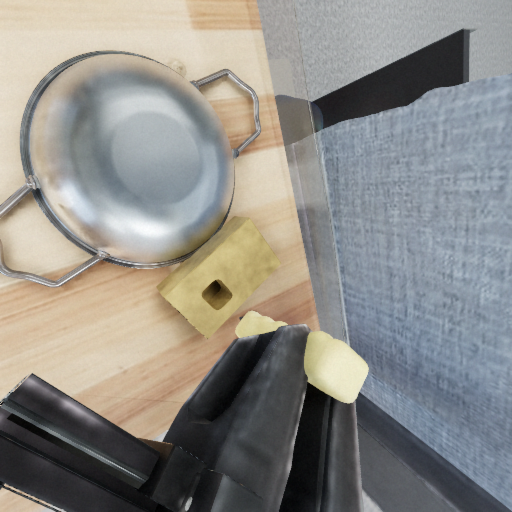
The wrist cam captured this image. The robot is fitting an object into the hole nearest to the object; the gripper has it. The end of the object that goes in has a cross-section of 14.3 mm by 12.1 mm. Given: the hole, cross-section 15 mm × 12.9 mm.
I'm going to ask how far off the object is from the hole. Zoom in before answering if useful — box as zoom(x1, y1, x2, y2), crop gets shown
zoom(140, 230, 340, 430)
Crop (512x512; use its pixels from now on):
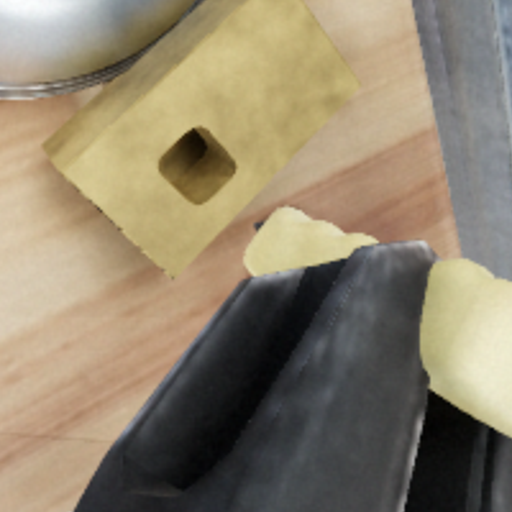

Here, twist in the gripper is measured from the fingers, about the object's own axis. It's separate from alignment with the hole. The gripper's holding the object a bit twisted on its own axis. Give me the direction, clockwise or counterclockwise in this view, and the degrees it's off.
Counterclockwise, 3.3°

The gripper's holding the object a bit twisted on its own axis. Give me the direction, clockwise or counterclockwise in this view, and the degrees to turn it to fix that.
Clockwise, 3.3°

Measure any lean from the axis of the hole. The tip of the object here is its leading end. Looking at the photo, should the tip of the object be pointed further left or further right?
It should be pointed further left.

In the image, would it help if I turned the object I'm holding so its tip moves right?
No

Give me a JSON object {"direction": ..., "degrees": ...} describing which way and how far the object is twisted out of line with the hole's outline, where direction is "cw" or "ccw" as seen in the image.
{"direction": "ccw", "degrees": 7.9}

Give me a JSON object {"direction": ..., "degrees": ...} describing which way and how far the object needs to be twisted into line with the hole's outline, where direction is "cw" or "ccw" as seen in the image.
{"direction": "cw", "degrees": 7.9}

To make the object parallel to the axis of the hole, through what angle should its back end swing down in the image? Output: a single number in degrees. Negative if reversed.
12.7

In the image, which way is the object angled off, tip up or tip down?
Tip down

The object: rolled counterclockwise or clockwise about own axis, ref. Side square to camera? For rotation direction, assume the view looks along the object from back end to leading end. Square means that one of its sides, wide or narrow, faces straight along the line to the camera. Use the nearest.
Clockwise

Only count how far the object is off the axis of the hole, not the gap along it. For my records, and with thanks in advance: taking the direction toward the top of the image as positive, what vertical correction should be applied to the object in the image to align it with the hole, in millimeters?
+4 mm

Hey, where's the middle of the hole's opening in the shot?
(198, 166)

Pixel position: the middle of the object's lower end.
(286, 252)

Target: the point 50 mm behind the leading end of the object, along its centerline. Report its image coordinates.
(503, 352)

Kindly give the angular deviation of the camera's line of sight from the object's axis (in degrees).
26.9 deg

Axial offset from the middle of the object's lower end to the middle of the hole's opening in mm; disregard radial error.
36 mm

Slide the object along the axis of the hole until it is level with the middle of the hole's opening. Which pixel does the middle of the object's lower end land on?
(201, 183)

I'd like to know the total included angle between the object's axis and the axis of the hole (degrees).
13.2 deg
